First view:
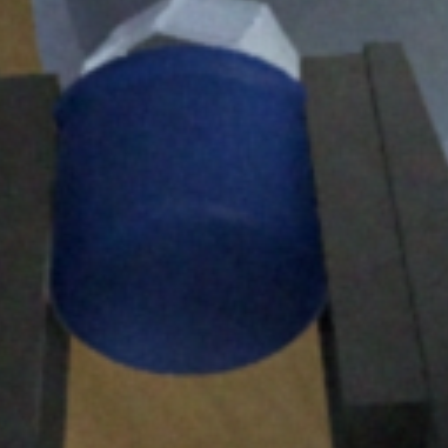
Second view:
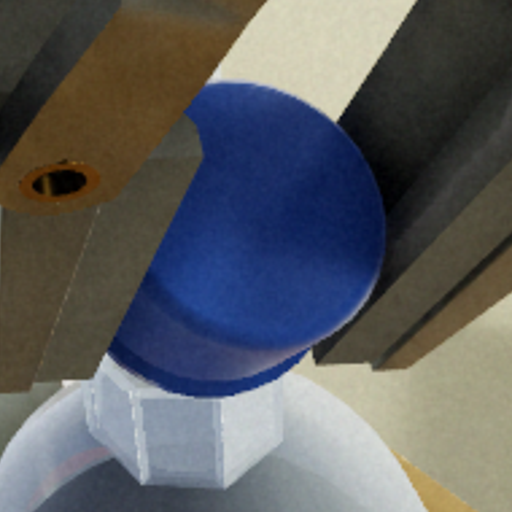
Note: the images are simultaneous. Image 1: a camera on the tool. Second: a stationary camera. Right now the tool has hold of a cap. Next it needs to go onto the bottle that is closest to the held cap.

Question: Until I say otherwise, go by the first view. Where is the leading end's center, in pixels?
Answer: (183, 148)
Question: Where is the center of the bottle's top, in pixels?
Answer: (175, 128)
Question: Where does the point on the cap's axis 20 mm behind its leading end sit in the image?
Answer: (188, 282)
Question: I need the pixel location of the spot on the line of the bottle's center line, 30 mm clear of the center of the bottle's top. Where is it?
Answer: (114, 214)
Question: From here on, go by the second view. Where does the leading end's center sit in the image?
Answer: (195, 258)
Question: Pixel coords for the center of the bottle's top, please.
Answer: (176, 313)
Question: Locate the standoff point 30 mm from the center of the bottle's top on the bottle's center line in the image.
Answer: (162, 142)
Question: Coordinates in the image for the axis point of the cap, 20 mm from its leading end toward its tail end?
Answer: (244, 211)
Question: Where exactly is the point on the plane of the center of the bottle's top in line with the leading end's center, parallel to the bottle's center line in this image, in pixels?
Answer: (198, 306)
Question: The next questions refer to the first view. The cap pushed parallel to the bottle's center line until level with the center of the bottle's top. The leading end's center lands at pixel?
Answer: (199, 125)
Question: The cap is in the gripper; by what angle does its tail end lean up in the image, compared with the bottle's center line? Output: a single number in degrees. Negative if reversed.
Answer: -28
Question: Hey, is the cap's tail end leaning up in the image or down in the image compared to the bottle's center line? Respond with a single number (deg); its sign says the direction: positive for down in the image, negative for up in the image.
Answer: 28
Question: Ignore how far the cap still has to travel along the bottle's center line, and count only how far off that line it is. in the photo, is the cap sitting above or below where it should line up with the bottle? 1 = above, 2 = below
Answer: 1
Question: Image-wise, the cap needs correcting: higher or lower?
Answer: Lower
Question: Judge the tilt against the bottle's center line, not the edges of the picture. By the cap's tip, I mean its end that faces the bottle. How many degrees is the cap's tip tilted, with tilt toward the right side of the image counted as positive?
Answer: -13°
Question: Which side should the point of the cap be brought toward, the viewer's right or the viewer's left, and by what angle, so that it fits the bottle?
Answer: The viewer's right, 13°
